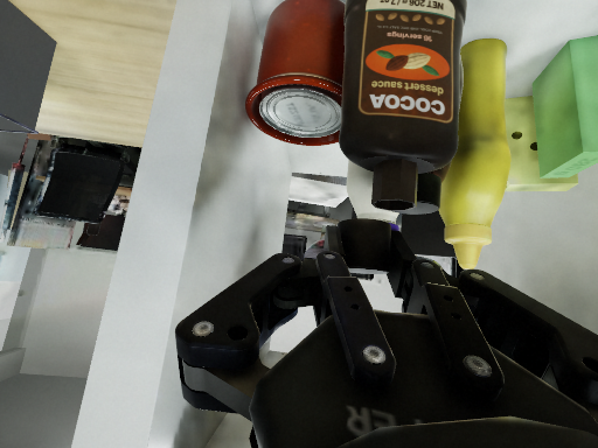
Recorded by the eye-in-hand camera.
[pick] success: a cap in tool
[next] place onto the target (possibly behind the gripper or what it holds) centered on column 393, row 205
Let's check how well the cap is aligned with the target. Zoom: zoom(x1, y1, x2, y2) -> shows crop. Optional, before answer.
zoom(260, 110, 440, 290)
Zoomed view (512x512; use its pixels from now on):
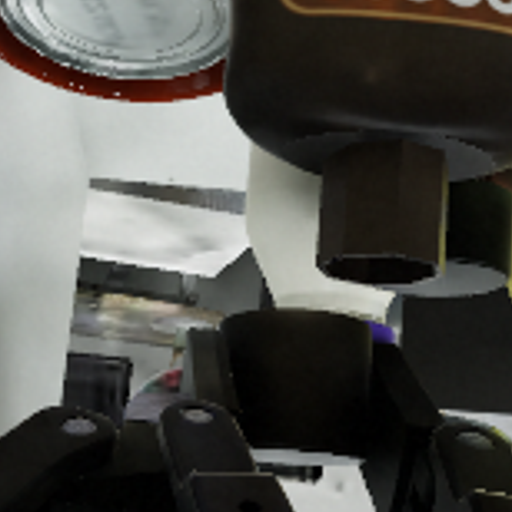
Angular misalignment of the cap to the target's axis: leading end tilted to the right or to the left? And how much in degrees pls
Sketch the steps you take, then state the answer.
Leading end at [293, 327]
20 mm back along its center line: [289, 425]
If it were straight, that would be at [285, 425]
The difference has a component of 3.7 px to the right
At about 5.19 px/mm, that's 3.7 / 5.19 = 0.7 mm
Its back end leans asin(0.7 / 20) = 2° that way, so its leading end points to the left
=> 2° left
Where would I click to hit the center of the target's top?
[378, 271]
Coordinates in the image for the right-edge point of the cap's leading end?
[372, 329]
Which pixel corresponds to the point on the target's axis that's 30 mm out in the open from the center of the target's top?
[370, 418]
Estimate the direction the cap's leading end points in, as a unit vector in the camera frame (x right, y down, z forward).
[0.09, -0.97, 0.24]
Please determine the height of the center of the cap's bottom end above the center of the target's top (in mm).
13.1
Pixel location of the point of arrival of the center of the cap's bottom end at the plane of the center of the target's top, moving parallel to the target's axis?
[298, 265]
